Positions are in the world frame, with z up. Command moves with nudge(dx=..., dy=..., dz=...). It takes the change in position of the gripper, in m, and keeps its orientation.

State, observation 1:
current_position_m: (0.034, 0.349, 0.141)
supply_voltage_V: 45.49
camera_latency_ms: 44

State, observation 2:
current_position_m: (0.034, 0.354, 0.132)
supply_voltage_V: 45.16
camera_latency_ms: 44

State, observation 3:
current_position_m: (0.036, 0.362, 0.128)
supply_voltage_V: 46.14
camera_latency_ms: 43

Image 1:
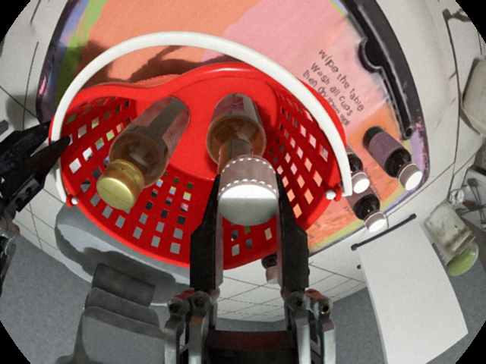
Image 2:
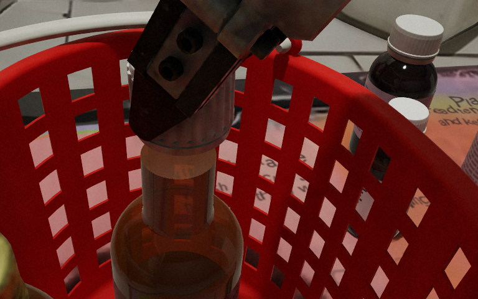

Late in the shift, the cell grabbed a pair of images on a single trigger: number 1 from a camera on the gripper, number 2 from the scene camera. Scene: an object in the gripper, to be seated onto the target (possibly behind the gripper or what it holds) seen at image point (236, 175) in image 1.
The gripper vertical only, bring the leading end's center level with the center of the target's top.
nudge(dx=0.000, dy=0.000, dz=-0.006)
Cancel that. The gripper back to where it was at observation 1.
nudge(dx=-0.002, dy=-0.013, dz=0.013)
